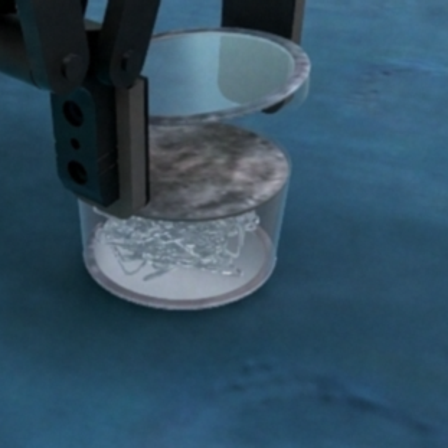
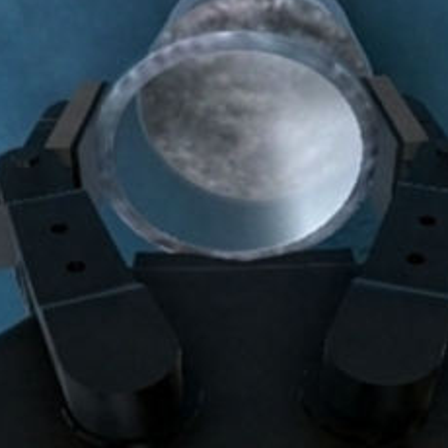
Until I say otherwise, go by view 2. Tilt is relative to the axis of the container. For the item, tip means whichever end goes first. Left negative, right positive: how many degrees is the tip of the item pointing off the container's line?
-4°
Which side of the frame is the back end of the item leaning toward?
Right
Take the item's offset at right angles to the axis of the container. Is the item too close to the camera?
No.
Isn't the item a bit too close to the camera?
No
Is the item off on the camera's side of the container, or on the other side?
the other side
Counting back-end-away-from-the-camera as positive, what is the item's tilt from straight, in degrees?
4 degrees
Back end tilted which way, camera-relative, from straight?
Away from the camera.
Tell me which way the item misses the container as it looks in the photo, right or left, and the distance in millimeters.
Left, 3.8 millimeters
